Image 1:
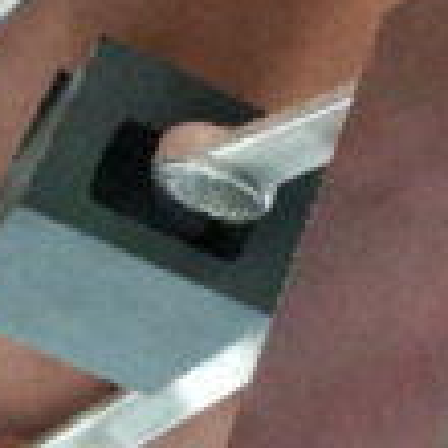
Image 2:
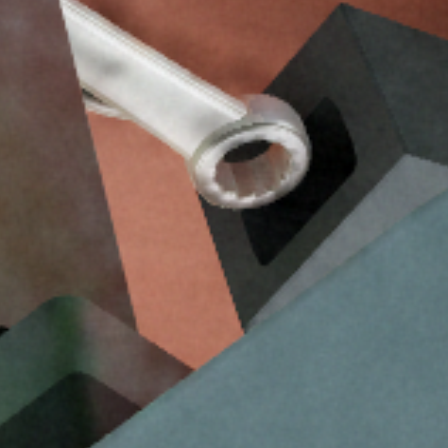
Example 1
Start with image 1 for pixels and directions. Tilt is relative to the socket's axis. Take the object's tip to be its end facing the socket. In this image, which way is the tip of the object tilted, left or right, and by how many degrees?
Left, 13 degrees
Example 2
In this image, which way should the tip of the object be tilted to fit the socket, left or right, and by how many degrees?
Right, 13 degrees
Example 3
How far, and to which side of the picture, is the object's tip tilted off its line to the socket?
13° to the left
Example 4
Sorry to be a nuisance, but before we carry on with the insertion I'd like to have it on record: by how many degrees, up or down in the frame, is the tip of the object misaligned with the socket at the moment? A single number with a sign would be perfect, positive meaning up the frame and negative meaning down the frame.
+2°
